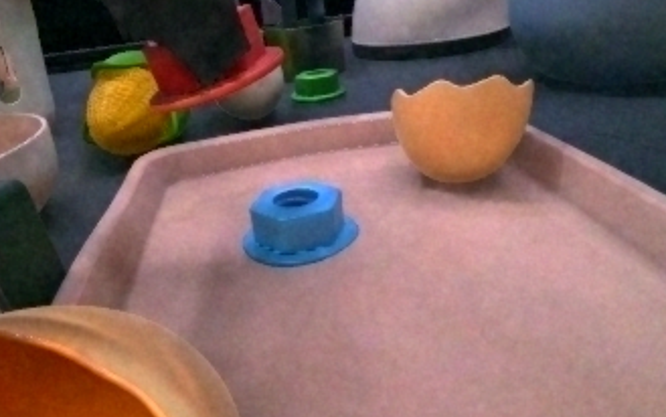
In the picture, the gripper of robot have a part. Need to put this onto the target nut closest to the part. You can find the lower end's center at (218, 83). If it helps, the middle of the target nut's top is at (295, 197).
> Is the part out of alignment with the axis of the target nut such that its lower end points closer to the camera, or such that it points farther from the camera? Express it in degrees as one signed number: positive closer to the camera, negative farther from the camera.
-1
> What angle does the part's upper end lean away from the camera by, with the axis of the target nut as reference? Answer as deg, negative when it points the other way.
-1
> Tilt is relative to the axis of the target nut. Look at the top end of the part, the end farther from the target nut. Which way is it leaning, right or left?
Left
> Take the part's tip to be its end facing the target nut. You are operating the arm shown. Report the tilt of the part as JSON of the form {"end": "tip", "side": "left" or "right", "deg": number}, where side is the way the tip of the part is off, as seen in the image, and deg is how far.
{"end": "tip", "side": "right", "deg": 11}
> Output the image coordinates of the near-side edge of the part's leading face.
(217, 100)
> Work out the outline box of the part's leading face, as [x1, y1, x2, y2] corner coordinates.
[152, 55, 285, 114]
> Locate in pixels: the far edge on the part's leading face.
(218, 70)
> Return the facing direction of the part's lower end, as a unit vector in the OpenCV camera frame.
[0.31, 0.76, 0.57]
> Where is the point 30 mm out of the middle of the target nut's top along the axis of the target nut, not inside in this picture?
(280, 83)
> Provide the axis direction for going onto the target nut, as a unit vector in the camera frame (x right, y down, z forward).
[0.12, 0.82, 0.56]
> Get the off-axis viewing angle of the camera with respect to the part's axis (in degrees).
80 deg
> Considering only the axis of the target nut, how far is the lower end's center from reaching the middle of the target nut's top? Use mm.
32 mm
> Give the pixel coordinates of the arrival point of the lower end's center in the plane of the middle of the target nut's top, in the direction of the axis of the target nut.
(242, 208)
